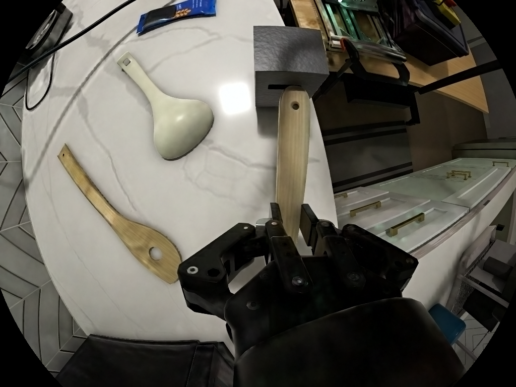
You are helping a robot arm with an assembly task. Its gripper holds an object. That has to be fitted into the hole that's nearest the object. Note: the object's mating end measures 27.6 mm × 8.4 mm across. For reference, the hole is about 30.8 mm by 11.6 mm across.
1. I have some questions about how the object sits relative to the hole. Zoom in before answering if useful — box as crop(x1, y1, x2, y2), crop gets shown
crop(220, 30, 380, 190)
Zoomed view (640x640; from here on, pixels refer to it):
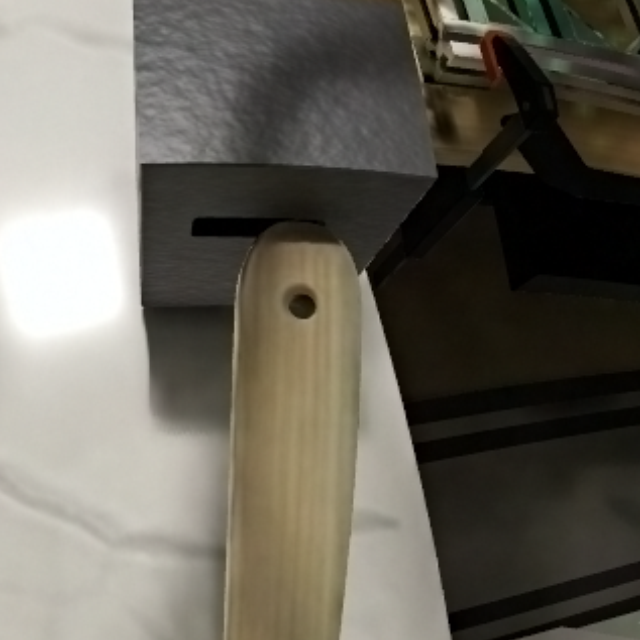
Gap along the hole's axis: 2 mm

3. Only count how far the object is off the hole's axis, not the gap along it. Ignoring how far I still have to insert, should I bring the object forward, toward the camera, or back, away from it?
I should bring it back.
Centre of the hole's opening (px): (257, 227)
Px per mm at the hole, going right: 4.3
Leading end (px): (301, 226)

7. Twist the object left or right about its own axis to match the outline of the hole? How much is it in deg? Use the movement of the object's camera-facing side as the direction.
1 degree left
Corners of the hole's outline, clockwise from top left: (193, 217), (327, 220), (317, 239), (190, 237)
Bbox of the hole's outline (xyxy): [190, 217, 327, 239]
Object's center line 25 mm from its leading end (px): (297, 327)
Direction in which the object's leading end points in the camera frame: [0.07, -0.98, -0.16]

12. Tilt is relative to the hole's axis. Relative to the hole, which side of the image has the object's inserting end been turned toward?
Right

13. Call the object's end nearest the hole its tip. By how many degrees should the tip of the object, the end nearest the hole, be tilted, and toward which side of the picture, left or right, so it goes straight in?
6° to the left
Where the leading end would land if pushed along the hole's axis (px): (300, 216)
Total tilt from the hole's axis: 6 degrees
